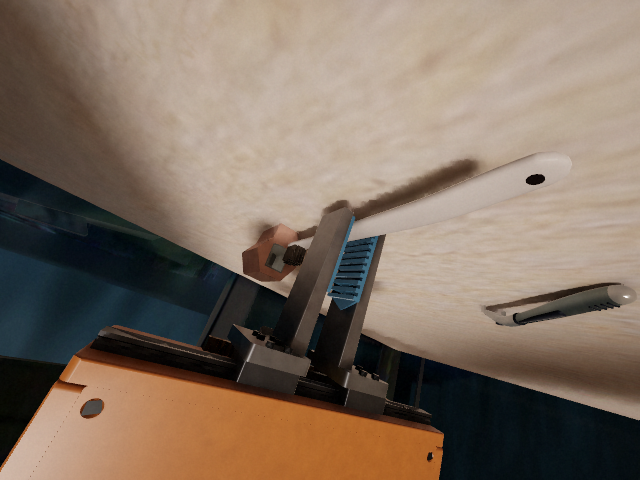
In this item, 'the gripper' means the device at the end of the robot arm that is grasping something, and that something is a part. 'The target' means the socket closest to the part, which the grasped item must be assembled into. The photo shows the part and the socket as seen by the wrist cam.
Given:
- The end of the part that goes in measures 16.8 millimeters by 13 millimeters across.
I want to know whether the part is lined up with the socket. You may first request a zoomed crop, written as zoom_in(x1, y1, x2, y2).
zoom_in(230, 210, 330, 310)
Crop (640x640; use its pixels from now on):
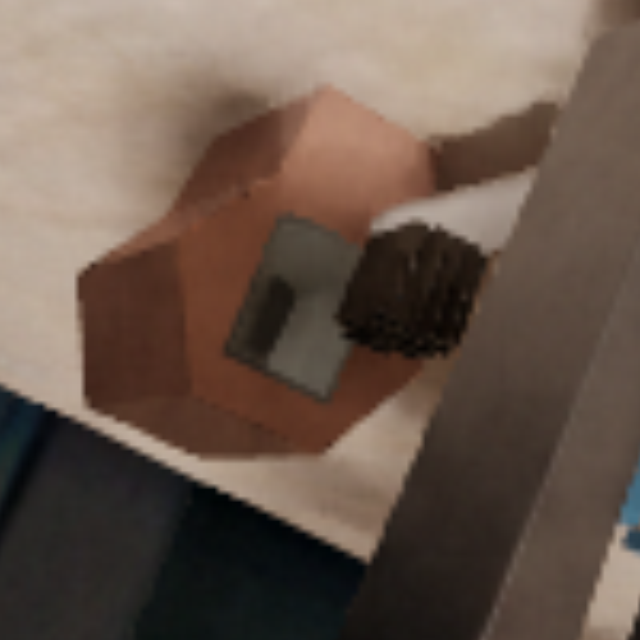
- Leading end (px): (380, 290)
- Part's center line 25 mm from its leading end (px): (465, 267)
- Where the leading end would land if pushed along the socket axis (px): (316, 304)
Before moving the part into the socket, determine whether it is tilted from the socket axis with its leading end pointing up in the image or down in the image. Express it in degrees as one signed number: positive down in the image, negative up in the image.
1
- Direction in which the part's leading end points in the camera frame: [-0.51, 0.16, 0.84]
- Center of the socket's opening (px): (307, 306)
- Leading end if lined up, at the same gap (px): (370, 292)
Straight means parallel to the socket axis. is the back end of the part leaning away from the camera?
no
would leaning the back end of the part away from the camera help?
yes
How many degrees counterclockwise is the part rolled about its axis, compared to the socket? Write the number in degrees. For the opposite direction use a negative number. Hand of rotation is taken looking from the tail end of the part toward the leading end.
1
